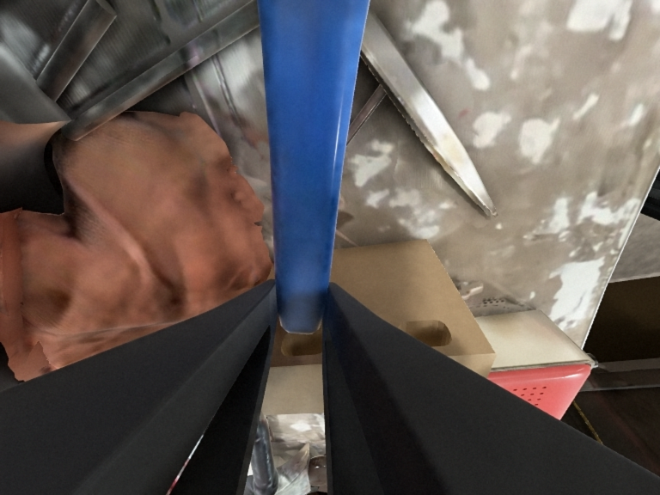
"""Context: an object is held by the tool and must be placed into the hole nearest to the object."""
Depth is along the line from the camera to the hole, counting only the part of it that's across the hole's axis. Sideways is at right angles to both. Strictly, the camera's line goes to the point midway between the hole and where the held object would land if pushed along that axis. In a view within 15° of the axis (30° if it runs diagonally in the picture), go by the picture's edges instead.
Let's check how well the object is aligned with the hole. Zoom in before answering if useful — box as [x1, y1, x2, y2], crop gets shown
[160, 130, 410, 380]
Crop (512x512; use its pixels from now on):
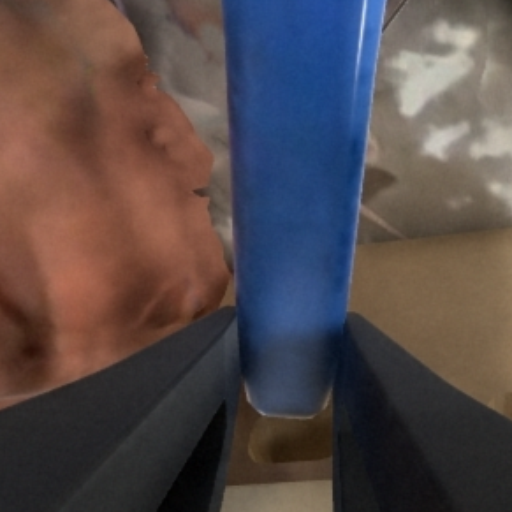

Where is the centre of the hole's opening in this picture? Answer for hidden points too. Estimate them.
(295, 434)

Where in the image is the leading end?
(288, 405)

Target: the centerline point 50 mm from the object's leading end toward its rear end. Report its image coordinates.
(299, 175)

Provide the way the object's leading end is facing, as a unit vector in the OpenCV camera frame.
[-0.11, 0.75, 0.65]

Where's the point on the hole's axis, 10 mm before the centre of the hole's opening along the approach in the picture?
(283, 401)

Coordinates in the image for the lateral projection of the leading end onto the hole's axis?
(285, 405)

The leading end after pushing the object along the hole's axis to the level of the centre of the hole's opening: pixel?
(298, 434)

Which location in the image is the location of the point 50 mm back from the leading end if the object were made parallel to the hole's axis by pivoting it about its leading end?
(198, 152)

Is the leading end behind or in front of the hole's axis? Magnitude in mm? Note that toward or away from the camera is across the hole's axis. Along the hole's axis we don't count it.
0 mm

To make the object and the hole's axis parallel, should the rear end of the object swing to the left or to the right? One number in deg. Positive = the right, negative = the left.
-11

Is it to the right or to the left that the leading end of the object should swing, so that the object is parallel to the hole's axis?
right

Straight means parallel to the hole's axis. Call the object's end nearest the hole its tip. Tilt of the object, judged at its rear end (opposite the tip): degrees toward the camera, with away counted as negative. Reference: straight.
13°

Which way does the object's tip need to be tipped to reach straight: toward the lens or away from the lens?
Toward the lens, by 13°.
